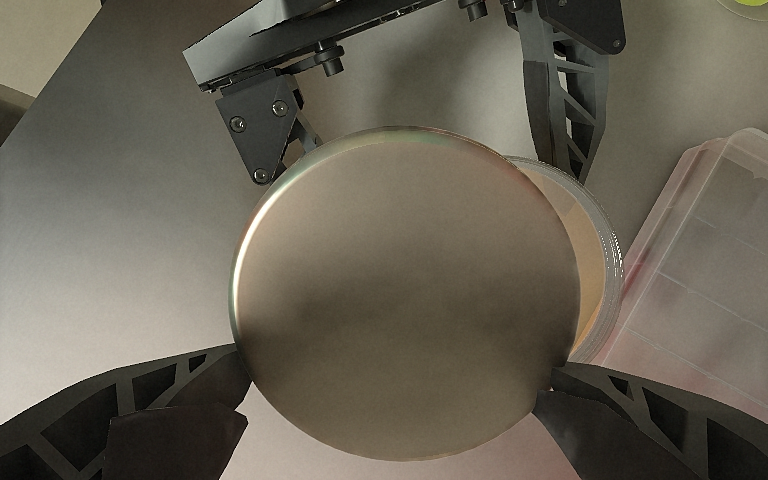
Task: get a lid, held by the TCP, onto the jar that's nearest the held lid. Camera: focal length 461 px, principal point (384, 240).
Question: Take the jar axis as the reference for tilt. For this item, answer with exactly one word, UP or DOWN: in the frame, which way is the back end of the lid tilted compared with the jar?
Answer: DOWN
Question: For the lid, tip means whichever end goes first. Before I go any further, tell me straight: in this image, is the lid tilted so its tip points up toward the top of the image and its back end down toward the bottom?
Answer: Yes
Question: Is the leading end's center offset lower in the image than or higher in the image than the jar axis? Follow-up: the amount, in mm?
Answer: 2 mm lower
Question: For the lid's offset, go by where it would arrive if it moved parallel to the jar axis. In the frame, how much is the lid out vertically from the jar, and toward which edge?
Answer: 2 mm, toward the bottom edge
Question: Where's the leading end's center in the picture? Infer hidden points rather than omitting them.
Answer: (401, 297)
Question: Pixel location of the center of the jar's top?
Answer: (500, 277)
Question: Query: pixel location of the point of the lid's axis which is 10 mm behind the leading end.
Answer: (402, 313)
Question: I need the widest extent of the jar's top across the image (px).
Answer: 248
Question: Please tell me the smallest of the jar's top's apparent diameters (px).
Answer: 241
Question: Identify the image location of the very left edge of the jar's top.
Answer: (377, 276)
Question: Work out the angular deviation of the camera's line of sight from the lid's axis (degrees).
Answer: 21
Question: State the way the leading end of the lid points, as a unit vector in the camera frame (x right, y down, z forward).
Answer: [0.03, -0.24, 0.97]
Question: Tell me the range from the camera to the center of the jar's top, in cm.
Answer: 15.7 cm
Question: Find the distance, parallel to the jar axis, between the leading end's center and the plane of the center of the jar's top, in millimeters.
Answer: Can't tell exactly from nearly end-on: about 31 to 48 mm. A look from the side would settle it.
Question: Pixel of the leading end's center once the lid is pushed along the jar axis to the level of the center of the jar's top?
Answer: (401, 283)
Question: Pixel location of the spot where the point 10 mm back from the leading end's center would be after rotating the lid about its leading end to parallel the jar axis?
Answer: (401, 302)
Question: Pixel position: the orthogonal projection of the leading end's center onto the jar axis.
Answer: (534, 289)
